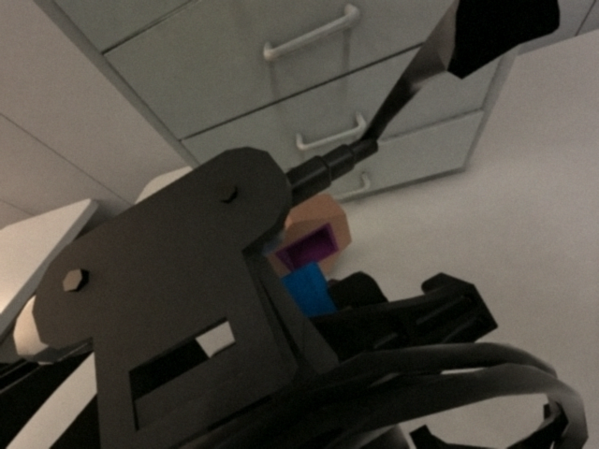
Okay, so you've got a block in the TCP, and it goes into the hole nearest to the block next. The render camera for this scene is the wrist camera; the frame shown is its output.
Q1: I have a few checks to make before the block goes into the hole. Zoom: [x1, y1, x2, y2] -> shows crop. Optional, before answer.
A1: [200, 180, 380, 360]
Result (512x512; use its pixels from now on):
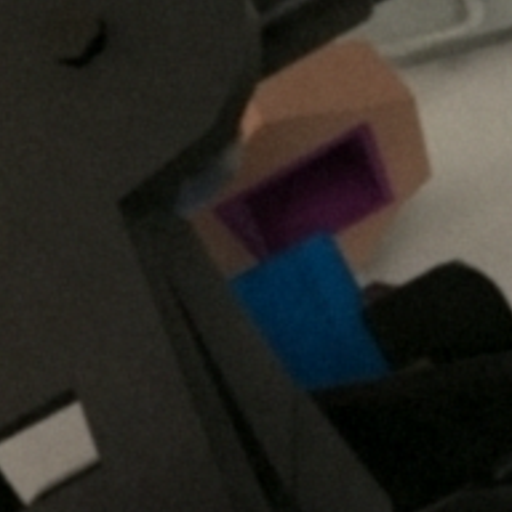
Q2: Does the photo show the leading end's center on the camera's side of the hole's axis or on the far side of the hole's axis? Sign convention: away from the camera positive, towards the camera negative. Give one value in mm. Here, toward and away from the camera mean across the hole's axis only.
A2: 4
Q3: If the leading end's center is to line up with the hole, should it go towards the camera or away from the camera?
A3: Towards
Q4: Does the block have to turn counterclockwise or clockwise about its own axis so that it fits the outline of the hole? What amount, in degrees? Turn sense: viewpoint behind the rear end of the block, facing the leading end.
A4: Counterclockwise, 5°
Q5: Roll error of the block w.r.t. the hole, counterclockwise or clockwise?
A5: Clockwise
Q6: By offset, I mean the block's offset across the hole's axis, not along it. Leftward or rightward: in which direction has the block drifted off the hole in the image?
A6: Leftward
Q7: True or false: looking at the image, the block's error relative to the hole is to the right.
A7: False
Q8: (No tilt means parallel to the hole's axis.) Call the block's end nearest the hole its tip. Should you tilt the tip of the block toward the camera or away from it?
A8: away
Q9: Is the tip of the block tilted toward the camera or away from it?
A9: toward
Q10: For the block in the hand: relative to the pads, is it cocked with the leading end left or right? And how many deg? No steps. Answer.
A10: 0°
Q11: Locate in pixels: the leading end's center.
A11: x=273, y=288
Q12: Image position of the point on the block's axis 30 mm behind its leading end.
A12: x=312, y=375
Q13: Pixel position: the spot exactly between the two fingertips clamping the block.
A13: x=304, y=354
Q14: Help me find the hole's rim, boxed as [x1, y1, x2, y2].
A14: [225, 132, 385, 265]
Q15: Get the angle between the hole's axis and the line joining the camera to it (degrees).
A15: 59°
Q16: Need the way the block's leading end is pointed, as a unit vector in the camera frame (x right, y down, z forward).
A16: [-0.40, -0.72, 0.57]
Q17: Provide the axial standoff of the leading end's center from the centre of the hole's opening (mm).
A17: 19 mm
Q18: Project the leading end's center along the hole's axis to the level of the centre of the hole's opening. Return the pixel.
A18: x=252, y=242
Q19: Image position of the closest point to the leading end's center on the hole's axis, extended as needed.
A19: x=338, y=248
